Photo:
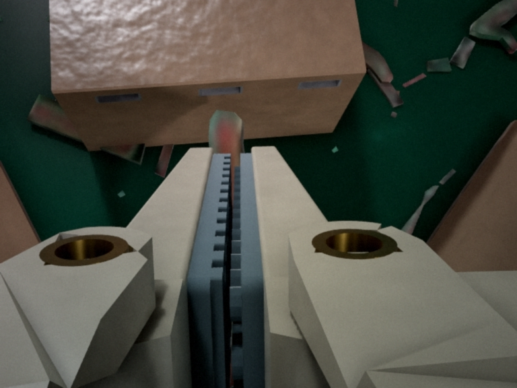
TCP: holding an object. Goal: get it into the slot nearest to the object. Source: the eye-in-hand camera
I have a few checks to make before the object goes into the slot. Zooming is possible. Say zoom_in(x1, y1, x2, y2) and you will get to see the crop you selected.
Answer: zoom_in(160, 50, 280, 170)
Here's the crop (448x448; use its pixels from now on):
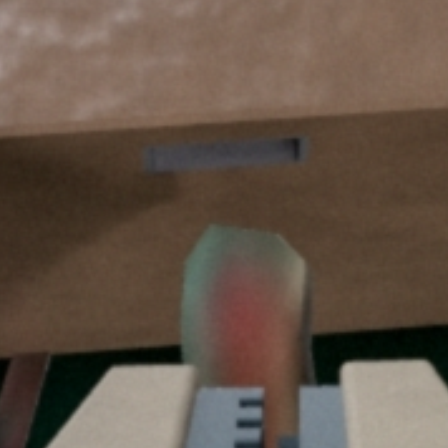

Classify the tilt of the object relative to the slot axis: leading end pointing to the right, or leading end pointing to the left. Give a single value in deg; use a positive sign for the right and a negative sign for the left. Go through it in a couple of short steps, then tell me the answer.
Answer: Leading end at [239, 226]
10 mm back along its center line: [253, 409]
If it were straight, that would be at [257, 408]
The difference has a component of 4.1 px to the left
At about 19.61 px/mm, that's 4.1 / 19.61 = 0.2 mm
Its back end leans asin(0.2 / 10) = 1° that way, so its leading end points to the right
Answer: 1

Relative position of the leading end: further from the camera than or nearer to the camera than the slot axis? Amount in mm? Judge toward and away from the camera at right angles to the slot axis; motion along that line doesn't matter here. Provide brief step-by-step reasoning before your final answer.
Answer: Leading end at [239, 226], slot at [226, 154]
Gap along the axis ≈ 5.3 mm
Pushed straight in, it lands at [229, 133]
Its miss has a component of 21.4 px nearer to the camera
Scale that way ≈ 7.96 px/mm
Offset = 21.4 / 7.96 = 2.7 mm
Answer: 2.7 mm nearer

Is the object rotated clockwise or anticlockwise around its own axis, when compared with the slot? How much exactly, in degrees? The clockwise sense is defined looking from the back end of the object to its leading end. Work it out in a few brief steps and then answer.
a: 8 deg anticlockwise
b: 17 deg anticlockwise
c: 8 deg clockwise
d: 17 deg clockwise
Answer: Across its leading end, its midline runs from [193, 233] to [285, 218]
Matched to the slot, that would run from [191, 228] to [286, 223]
So it's rolled about 17° anticlockwise
Answer: b

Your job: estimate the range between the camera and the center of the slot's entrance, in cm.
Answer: 12.0 cm

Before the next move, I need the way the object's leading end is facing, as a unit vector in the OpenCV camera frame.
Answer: [-0.09, -0.97, 0.23]

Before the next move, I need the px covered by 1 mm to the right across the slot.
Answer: 18.6
